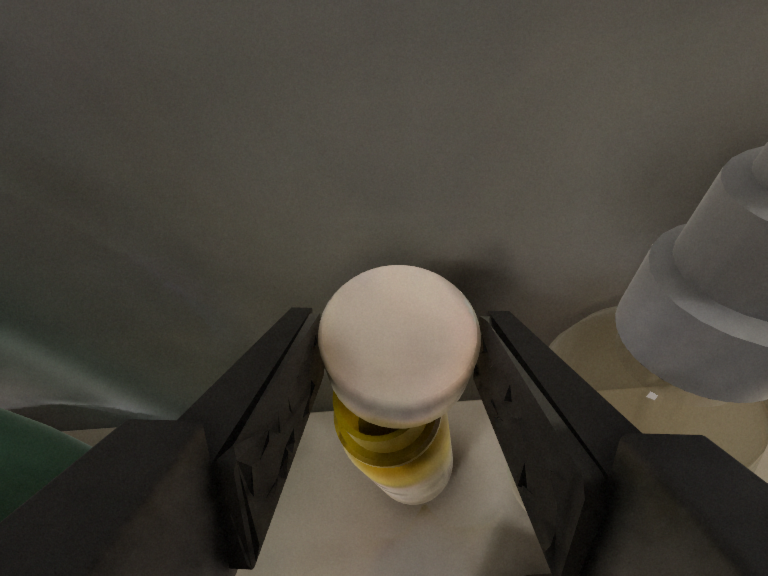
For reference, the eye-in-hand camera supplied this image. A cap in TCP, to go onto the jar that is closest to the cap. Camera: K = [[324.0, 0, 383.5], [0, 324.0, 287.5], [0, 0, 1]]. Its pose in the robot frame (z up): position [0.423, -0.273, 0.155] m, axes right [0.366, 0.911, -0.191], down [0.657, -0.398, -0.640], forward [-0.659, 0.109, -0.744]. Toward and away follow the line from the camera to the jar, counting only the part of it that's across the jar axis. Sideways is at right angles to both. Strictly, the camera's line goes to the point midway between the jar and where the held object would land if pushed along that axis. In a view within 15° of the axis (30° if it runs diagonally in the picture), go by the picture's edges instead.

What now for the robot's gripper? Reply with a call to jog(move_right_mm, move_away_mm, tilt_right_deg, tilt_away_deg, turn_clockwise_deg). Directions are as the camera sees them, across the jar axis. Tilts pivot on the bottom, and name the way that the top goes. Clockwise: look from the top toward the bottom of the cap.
jog(-7.6, 3.2, -8, 8, 0)
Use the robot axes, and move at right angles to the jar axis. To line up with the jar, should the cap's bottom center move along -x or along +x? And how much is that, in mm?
3.4 mm -x
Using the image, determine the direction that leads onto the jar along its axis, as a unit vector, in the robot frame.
[0.00, 0.00, -1.00]
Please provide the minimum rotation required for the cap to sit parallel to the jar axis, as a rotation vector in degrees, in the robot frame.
[7, -8, 0]
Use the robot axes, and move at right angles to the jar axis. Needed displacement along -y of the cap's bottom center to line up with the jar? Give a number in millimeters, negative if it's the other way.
7.5
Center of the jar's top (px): (378, 390)
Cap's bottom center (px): (397, 355)
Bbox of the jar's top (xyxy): [332, 348, 426, 441]
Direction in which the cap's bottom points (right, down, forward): [0.02, 0.59, 0.81]
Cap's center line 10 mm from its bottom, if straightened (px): (389, 330)
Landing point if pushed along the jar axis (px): (409, 389)
